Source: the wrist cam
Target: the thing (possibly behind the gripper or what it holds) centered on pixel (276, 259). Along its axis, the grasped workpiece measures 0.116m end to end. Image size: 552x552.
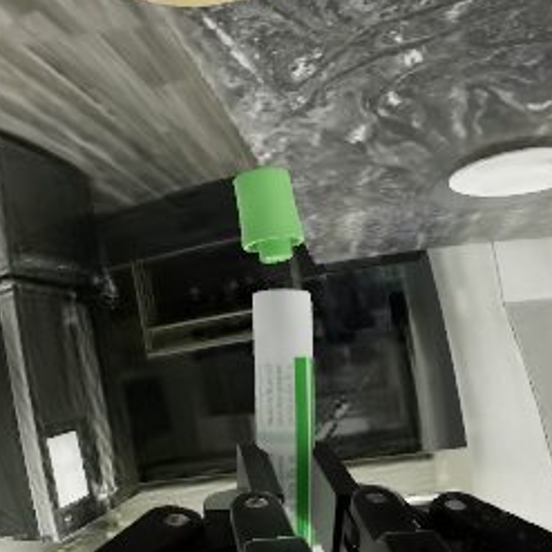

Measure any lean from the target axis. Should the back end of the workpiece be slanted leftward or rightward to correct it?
It should be slanted rightward.
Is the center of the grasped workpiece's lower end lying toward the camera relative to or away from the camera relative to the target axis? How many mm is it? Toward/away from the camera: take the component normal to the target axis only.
Can't tell exactly from this view: somewhere between 14 mm toward and 1 mm away. A closer look or another angle would help.
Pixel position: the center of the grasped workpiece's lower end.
(281, 293)
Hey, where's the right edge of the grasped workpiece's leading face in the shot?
(310, 292)
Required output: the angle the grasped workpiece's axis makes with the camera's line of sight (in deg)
82
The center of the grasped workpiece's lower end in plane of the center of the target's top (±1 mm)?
no
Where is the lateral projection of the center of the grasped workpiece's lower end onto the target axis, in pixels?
(283, 295)
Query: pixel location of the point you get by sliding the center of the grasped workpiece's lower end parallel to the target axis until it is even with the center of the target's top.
(274, 256)
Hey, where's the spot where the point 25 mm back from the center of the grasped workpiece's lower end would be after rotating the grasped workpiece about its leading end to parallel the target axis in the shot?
(295, 377)
